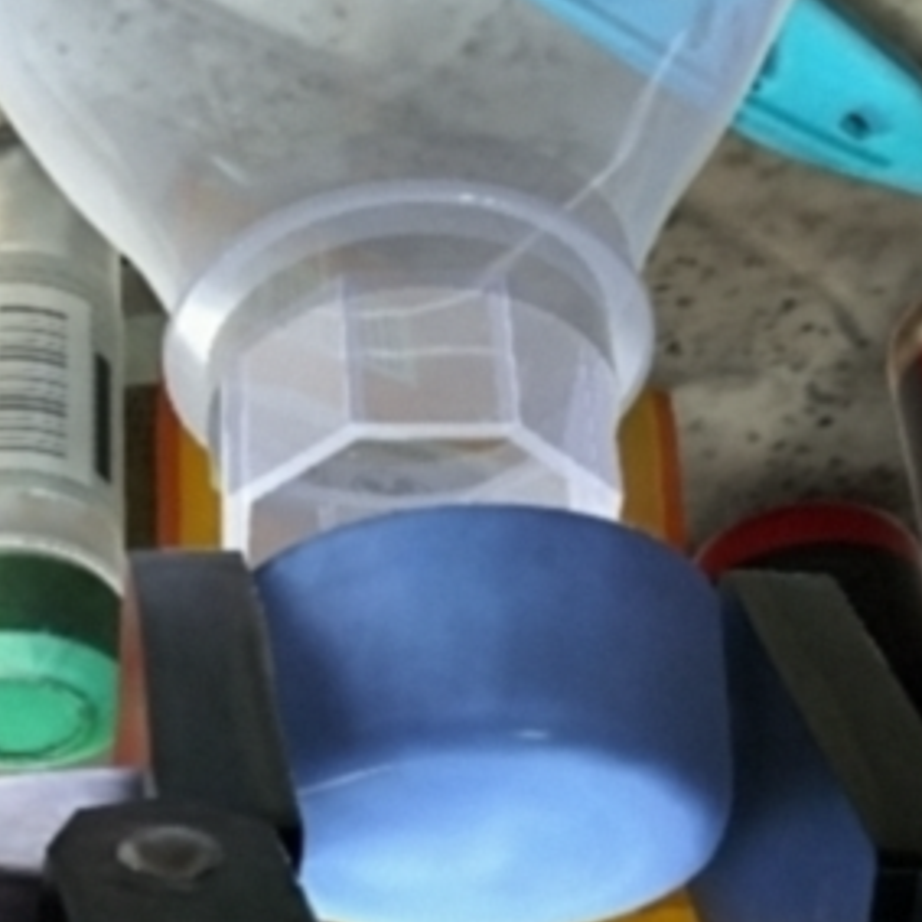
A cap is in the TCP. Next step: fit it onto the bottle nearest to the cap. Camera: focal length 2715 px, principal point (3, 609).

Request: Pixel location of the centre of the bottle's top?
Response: (418, 545)
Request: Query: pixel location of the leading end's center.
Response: (462, 633)
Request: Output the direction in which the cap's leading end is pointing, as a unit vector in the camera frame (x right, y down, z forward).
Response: [0.03, -0.87, 0.50]
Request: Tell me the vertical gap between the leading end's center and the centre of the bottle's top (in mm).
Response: 5.8 mm
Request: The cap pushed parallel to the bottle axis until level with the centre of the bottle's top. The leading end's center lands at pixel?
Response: (456, 560)
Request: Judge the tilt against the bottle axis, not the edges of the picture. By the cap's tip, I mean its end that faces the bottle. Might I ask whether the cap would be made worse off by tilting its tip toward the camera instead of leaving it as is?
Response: Yes
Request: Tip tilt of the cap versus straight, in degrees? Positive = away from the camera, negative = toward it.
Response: -5°
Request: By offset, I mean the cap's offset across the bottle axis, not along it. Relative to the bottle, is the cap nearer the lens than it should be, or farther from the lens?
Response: Farther
